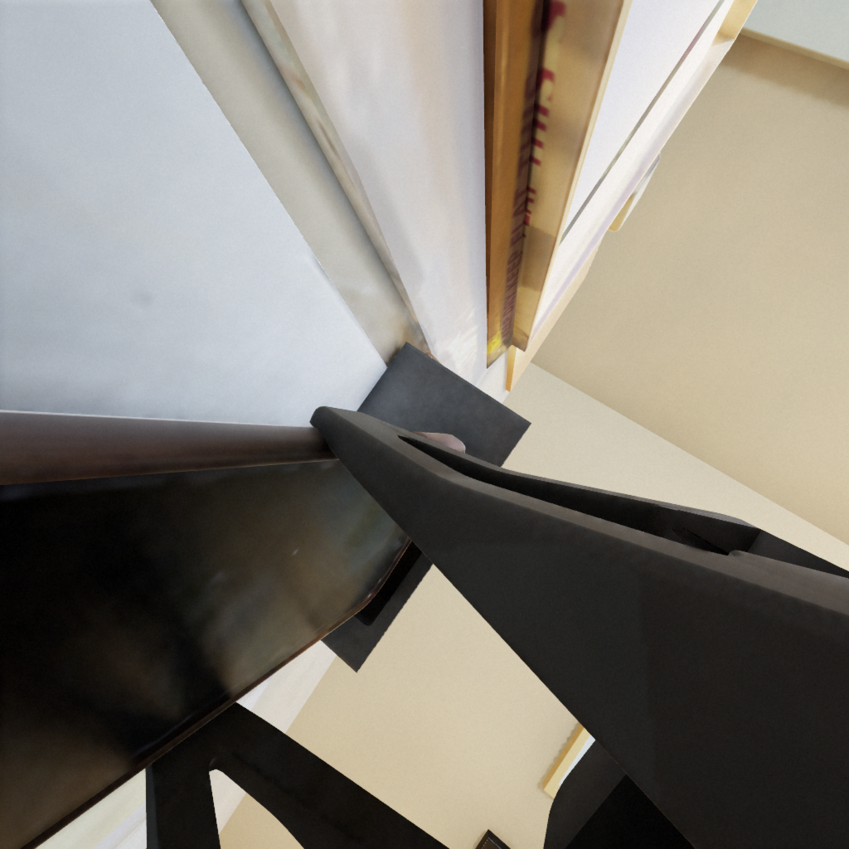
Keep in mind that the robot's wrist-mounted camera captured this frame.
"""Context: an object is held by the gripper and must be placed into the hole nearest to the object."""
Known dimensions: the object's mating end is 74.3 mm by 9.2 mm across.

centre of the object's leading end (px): (412, 519)
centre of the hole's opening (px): (414, 538)
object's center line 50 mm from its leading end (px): (334, 554)
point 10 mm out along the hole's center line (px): (409, 541)
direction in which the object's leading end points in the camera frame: [0.38, 0.04, 0.92]
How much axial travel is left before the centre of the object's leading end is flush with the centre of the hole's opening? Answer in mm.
Can't tell exactly from nearly end-on: roughly 0 to 17 mm. A side view would settle it.
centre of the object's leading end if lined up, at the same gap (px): (411, 540)
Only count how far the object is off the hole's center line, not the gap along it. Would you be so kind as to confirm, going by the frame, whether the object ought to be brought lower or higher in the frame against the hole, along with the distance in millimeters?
Lower, 7 mm
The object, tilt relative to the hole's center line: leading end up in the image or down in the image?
up
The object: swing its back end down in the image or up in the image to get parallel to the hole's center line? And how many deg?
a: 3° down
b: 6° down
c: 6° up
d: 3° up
c
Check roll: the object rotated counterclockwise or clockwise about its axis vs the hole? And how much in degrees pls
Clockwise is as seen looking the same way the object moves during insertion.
0°
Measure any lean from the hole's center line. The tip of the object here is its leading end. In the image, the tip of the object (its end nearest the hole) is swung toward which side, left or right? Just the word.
right
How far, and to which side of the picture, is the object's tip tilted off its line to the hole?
13° to the right
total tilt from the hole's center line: 15°
